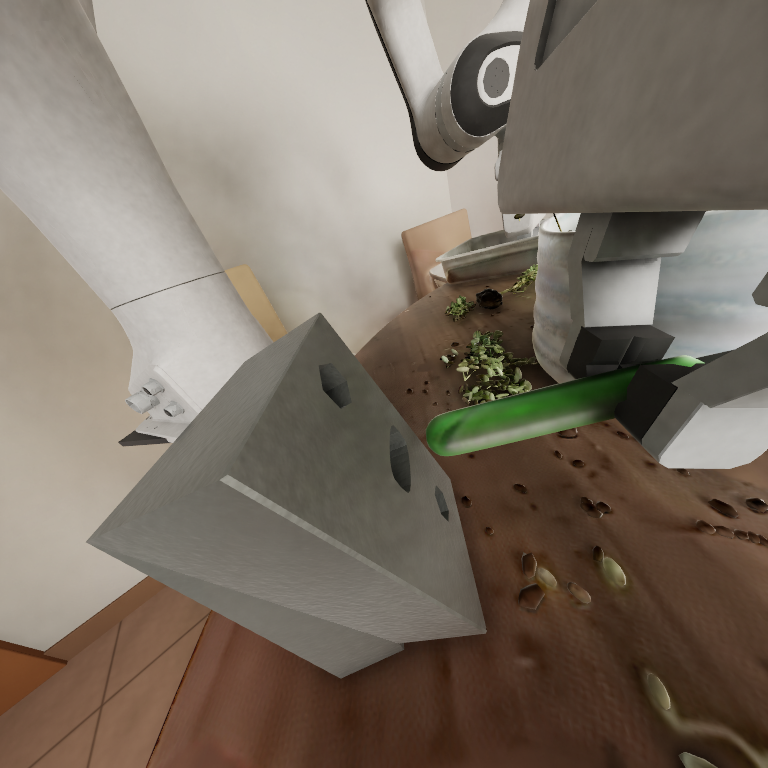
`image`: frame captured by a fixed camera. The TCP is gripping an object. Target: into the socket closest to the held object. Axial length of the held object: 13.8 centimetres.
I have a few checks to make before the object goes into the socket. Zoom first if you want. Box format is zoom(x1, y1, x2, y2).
zoom(330, 320, 590, 580)
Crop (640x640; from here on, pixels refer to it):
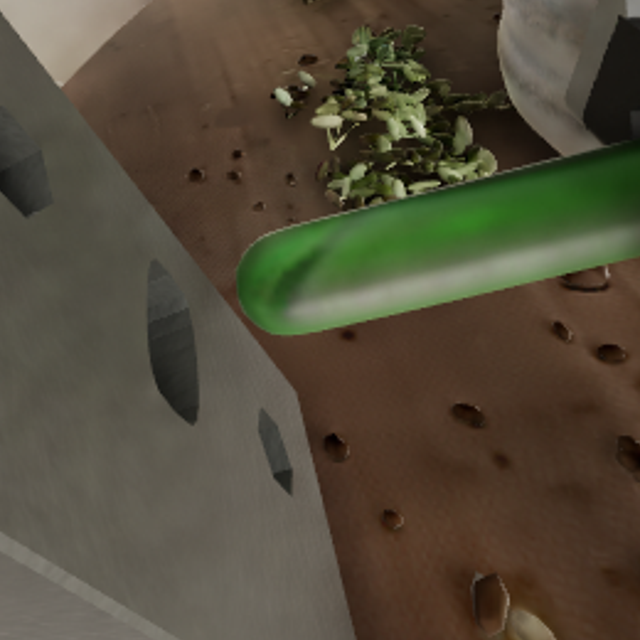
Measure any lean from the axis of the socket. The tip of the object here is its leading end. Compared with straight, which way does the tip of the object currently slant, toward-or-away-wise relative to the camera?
Toward the camera
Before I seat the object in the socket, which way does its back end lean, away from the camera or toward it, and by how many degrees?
Away from the camera, by 3 degrees.
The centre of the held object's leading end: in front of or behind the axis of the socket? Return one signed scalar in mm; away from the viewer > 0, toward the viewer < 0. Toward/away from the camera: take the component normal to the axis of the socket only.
9
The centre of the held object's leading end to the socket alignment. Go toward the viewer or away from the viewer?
Toward
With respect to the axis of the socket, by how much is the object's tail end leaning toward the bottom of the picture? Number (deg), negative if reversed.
8
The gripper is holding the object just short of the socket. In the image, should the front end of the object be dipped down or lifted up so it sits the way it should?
down
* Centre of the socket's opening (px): (172, 335)
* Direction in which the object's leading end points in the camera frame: [-0.91, 0.29, 0.29]
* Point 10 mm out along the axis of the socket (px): (245, 308)
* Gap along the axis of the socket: 8 mm
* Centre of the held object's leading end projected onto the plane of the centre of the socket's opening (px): (189, 310)
